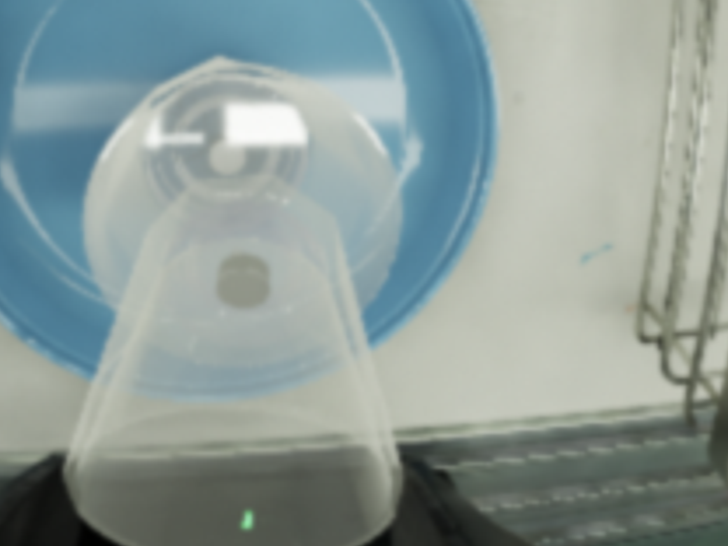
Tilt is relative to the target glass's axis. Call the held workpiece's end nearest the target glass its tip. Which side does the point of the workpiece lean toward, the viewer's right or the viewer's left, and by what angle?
The viewer's right, 10.8°

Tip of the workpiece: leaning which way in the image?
Right

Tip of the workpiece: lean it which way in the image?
Left

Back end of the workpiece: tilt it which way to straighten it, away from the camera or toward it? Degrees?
Toward the camera, 18.2°
